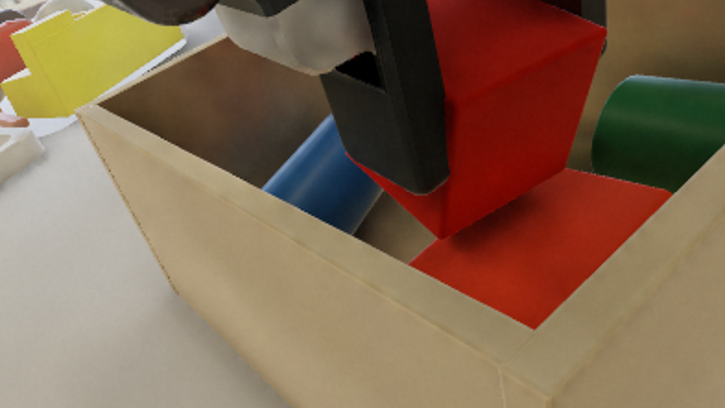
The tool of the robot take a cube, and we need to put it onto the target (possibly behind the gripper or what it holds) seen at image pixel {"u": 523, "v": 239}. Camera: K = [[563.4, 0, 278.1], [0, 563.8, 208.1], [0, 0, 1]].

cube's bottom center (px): (449, 163)
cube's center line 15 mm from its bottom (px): (457, 99)
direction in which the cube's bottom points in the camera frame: [0.13, 0.69, 0.72]
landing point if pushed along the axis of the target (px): (457, 204)
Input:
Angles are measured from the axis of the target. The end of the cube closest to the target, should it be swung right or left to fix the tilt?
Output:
It should be swung right.
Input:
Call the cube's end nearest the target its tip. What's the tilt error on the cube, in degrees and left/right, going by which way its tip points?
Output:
12° left
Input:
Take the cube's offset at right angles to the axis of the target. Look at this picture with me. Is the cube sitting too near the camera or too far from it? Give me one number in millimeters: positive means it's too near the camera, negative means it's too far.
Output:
-13.2 mm
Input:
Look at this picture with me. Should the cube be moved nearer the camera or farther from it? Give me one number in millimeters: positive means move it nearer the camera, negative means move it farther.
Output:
+13.2 mm
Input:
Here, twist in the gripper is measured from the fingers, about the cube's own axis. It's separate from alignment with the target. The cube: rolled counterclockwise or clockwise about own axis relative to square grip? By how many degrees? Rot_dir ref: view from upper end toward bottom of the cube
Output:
6° clockwise
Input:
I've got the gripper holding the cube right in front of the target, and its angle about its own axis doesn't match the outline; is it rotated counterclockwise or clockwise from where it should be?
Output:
It's rotated 12° clockwise from where it should be.
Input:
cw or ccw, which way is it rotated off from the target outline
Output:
cw
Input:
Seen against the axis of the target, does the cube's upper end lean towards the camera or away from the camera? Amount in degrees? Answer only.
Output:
11° towards
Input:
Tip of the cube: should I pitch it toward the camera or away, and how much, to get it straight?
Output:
Toward, 11°
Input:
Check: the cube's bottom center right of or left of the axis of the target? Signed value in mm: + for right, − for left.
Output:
-11.0
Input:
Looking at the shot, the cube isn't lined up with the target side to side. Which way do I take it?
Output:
Right
